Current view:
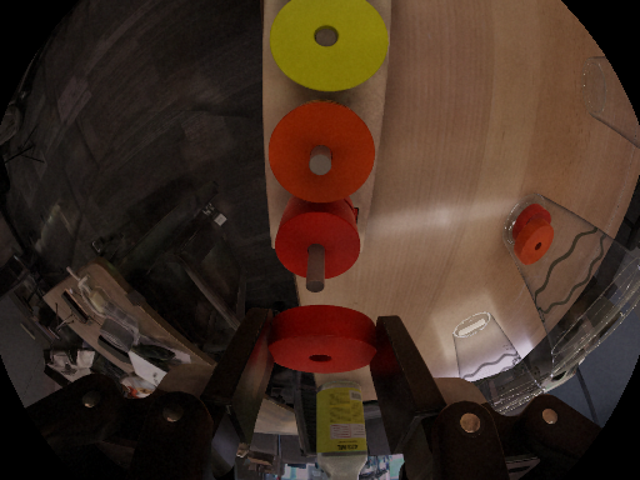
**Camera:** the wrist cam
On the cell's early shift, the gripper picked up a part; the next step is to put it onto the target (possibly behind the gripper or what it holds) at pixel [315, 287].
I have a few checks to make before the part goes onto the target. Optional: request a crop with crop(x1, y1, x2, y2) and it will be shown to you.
crop(250, 250, 410, 410)
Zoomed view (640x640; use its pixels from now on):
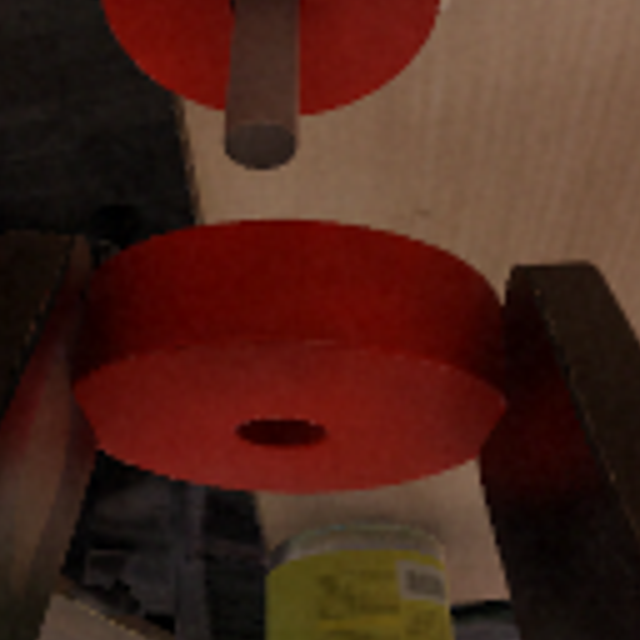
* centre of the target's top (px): [260, 148]
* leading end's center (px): [290, 327]
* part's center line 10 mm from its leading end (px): [286, 433]
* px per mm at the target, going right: 11.1
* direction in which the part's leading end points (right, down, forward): [0.03, -0.66, 0.75]
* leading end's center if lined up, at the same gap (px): [255, 270]
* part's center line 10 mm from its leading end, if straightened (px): [289, 429]
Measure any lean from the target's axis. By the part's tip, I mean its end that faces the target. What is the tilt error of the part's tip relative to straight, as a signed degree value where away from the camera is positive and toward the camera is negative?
-6°
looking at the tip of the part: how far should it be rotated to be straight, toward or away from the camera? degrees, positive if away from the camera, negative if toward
+6°
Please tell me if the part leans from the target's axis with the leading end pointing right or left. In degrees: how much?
1° right
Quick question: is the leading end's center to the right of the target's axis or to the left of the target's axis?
right
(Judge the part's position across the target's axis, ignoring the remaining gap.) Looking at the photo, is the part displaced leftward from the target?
No
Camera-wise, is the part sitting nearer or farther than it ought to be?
farther
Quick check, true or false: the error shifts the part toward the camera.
False
